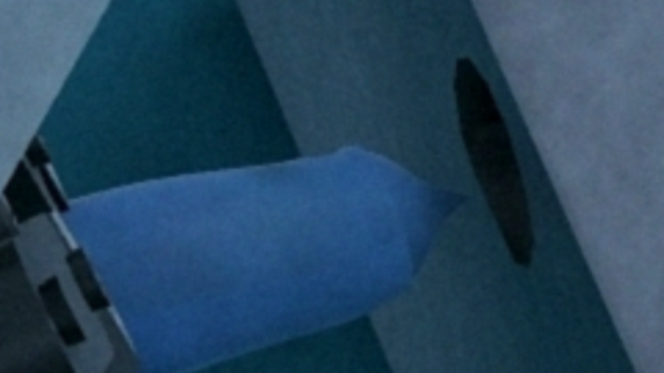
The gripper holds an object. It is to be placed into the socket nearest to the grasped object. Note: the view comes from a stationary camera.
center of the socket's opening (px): (493, 163)
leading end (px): (471, 195)
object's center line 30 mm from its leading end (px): (137, 285)
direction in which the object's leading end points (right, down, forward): [0.93, -0.25, 0.25]
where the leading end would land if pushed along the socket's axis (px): (496, 188)
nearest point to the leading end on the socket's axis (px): (469, 171)
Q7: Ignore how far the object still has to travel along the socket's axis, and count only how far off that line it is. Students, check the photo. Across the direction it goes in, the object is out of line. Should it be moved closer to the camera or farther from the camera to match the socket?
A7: Closer
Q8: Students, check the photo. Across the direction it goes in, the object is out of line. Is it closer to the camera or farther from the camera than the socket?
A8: Farther
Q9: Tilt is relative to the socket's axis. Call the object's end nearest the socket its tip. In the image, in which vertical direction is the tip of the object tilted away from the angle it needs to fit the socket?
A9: Down
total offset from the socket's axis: 2.9 mm
